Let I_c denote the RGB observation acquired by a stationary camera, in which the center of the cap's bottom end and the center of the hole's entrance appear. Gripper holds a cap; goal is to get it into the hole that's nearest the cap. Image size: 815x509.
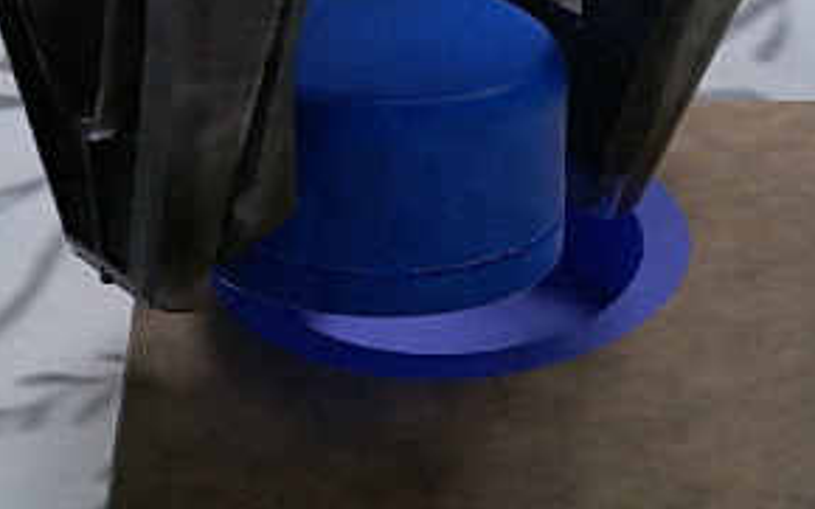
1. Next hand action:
Tilt the cap's back end 4 degrees left and 7 degrees closer to the camera, pivoting on its lower end. Shift the cap 5.9 mm right and 6.6 mm farther from the camera. Then push it straight in.
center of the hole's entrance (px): [447, 246]
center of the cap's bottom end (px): [373, 239]
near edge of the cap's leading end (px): [377, 319]
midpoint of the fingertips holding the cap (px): [368, 216]
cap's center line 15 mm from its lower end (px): [380, 66]
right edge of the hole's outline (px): [644, 239]
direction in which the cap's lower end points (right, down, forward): [-0.03, 0.91, 0.41]
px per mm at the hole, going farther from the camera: 6.5
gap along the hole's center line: 5.1 mm
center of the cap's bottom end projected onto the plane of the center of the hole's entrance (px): [375, 292]
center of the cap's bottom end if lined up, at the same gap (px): [445, 193]
